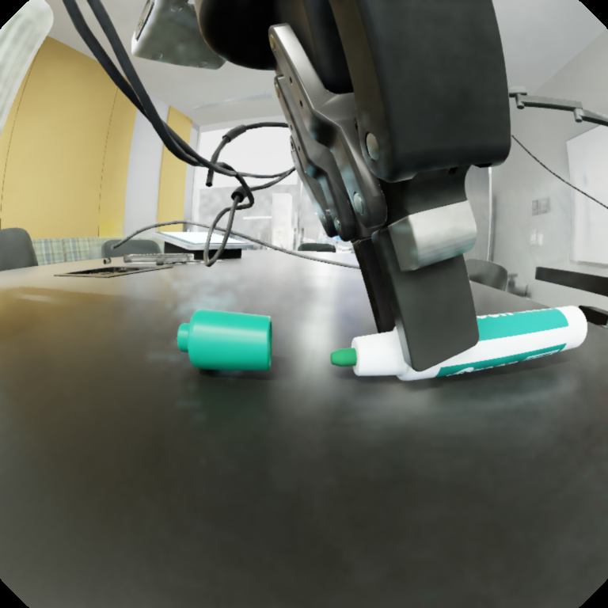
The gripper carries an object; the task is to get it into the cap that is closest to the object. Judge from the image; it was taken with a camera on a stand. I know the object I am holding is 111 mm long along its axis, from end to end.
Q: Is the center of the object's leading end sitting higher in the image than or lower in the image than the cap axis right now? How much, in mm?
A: Lower, 4 mm
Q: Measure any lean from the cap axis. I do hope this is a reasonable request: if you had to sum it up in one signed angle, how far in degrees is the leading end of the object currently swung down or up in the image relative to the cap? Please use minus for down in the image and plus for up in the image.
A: -5°
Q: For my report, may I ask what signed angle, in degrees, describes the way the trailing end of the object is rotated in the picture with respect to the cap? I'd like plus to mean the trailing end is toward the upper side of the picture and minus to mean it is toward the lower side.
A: +5°
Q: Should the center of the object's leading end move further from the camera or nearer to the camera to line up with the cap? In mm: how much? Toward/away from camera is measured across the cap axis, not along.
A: Unclear from this view: somewhere between 11 mm nearer and 5 mm further. I'd look again from closer, or from another side.
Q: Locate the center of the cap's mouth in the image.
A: [270, 343]
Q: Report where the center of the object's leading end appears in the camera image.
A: [330, 358]
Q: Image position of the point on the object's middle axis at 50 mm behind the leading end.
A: [476, 343]
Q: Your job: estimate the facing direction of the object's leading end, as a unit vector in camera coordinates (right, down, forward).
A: [-1.00, 0.05, -0.05]
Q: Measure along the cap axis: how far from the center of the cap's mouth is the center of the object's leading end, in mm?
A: 17 mm
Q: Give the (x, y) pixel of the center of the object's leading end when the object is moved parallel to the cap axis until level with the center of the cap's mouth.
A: [269, 356]
